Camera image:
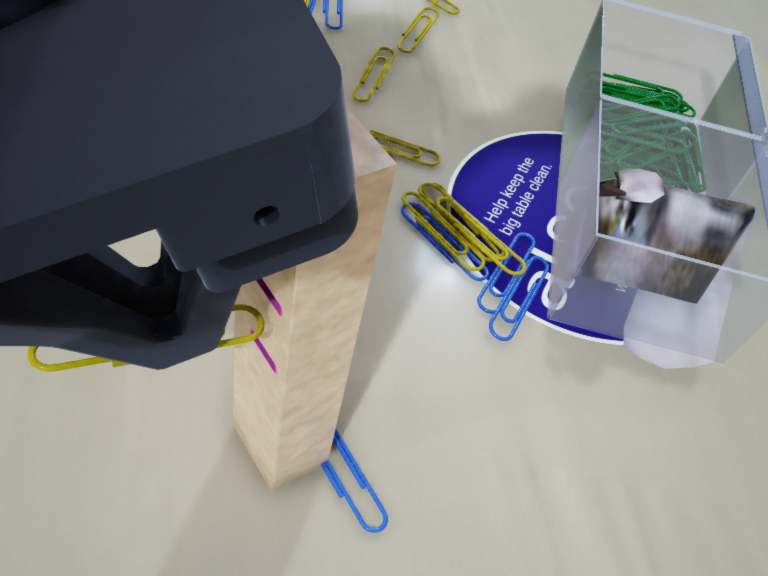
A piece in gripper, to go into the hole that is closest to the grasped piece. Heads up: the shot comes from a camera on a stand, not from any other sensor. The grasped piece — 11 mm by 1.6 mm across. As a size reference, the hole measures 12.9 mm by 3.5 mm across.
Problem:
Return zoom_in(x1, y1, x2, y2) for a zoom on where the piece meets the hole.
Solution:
zoom_in(170, 270, 320, 420)
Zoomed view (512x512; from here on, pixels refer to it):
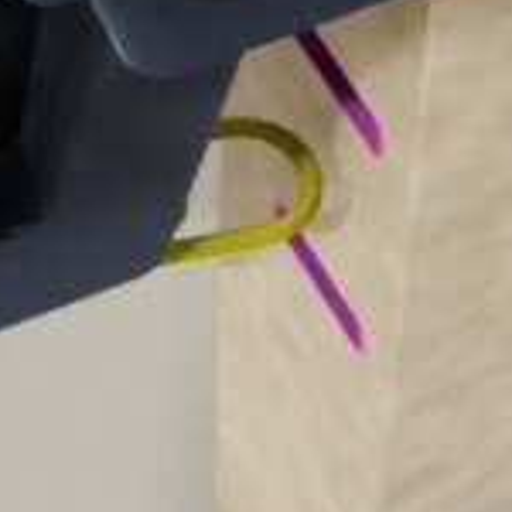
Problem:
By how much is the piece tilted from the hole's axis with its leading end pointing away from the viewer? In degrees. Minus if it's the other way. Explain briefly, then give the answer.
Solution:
If it were straight, the piece would be seen about 72° from end-on
It's seen about 73° from end-on
Its tail end leans 73 - 72 = 1° away from the viewer, so its leading end points toward the viewer
Final answer: -1
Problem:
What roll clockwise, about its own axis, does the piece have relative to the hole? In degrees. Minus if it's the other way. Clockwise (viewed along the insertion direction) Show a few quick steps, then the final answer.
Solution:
Across its leading end, its midline runs from (303, 127) to (335, 209)
Matched to the hole, that would run from (303, 127) to (335, 209)
So it's rolled about 0°
Final answer: 0
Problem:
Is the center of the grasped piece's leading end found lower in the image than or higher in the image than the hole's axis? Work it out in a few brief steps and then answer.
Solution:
Leading end at (319, 167), hole at (331, 73)
Gap along the axis ≈ 1.9 mm
Pushed straight in, it lands at (344, 157)
Its miss has a component of 83.0 px toward the bottom of the picture
Scale that way ≈ 14.67 px/mm
Offset = 83.0 / 14.67 = 5.7 mm
Final answer: Lower
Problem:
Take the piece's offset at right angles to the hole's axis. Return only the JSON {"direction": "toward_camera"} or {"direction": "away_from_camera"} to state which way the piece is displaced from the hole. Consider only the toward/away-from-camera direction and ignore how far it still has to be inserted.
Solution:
{"direction": "away_from_camera"}
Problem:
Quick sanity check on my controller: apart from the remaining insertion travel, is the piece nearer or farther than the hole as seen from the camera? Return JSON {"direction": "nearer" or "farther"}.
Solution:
{"direction": "farther"}
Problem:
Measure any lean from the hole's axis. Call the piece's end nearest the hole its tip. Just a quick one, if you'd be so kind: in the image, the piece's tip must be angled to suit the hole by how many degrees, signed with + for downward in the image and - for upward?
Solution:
-12°
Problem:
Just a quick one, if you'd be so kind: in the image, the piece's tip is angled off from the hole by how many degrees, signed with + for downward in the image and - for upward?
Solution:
+12°
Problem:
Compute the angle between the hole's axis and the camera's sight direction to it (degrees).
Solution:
71
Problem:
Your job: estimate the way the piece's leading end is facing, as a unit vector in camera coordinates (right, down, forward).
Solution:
[0.88, -0.15, 0.45]
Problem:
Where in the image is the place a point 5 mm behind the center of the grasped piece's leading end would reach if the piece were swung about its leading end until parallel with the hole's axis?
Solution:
(253, 194)
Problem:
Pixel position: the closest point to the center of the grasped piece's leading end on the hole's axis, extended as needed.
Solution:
(306, 83)
